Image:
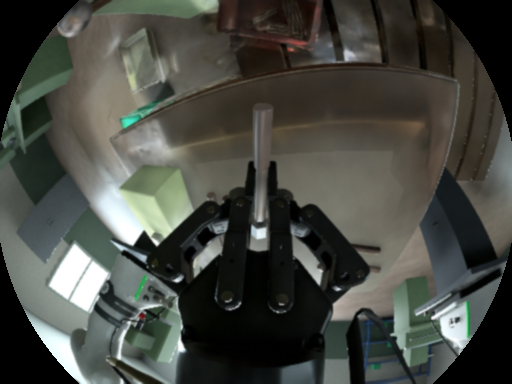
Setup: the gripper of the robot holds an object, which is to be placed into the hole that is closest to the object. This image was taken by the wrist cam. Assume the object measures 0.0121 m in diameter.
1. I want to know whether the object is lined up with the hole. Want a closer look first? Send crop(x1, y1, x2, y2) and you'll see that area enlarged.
crop(200, 180, 300, 280)
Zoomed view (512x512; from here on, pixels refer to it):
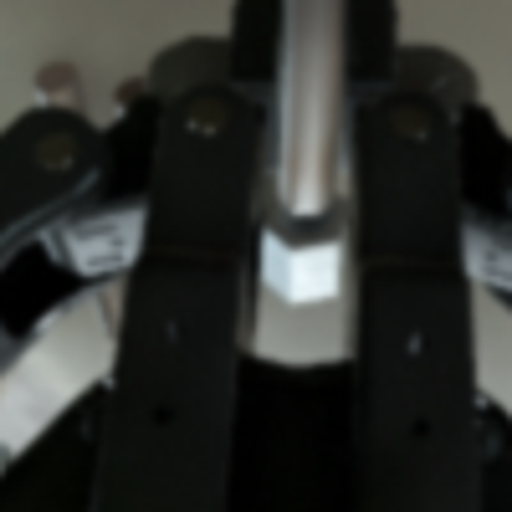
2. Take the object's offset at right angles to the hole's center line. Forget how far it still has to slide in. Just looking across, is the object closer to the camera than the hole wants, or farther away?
closer
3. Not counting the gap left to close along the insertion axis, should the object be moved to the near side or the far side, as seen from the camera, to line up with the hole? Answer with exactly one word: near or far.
far
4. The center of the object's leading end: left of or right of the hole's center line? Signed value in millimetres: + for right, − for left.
0
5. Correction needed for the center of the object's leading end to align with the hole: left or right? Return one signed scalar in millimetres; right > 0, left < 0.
0
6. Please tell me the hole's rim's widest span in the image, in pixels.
56
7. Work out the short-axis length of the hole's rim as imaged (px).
44
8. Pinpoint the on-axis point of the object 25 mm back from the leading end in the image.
(309, 125)
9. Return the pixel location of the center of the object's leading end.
(306, 193)
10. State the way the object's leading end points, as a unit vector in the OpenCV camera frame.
[0.00, 0.64, 0.77]
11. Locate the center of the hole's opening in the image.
(305, 212)
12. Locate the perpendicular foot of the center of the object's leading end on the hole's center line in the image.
(305, 180)
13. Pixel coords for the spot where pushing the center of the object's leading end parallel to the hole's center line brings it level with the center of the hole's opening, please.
(306, 225)
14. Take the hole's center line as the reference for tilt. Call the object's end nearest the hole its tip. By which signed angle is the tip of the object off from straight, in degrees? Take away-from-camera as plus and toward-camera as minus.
+8°
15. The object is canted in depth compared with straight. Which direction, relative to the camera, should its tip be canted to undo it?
Toward the camera
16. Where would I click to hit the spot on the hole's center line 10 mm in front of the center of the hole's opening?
(305, 184)
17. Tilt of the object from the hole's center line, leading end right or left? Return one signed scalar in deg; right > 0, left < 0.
-1
